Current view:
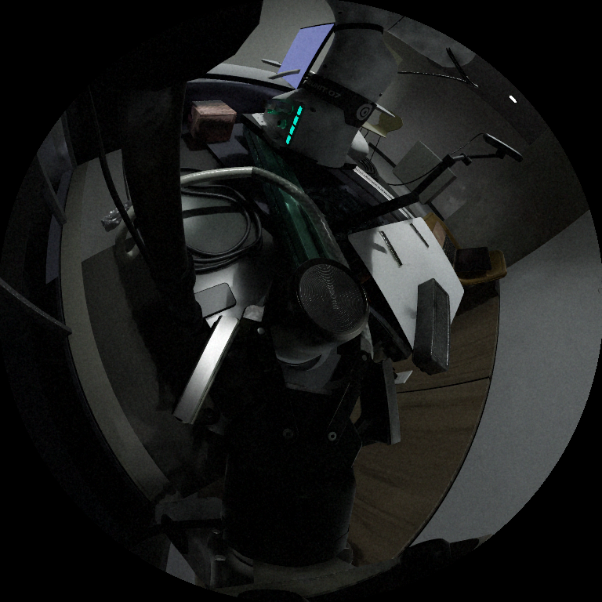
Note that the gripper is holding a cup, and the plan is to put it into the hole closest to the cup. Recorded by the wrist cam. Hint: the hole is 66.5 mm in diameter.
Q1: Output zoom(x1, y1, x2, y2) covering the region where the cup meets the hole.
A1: zoom(190, 270, 360, 440)
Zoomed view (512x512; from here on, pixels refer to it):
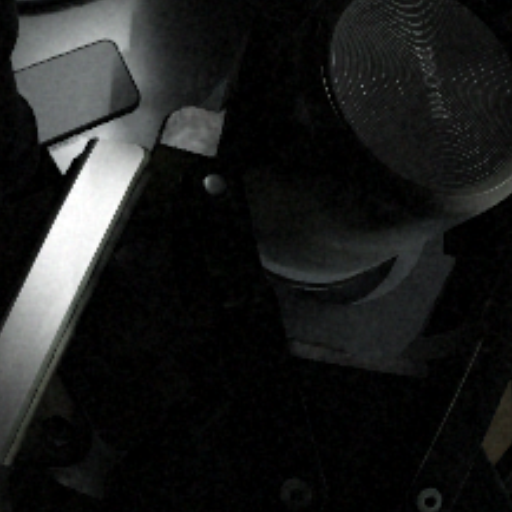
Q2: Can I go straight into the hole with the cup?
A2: No. Shift the cup 15.4 mm to the right. Then push it straight in.
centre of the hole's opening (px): [339, 201]
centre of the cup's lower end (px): [309, 181]
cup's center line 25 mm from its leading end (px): [344, 153]
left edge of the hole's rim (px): [238, 189]
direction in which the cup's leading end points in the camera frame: [-0.40, 0.41, 0.82]
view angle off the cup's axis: 28 deg
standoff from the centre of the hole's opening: 13.8 mm
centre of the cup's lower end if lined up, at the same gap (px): [357, 190]
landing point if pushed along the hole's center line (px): [293, 193]
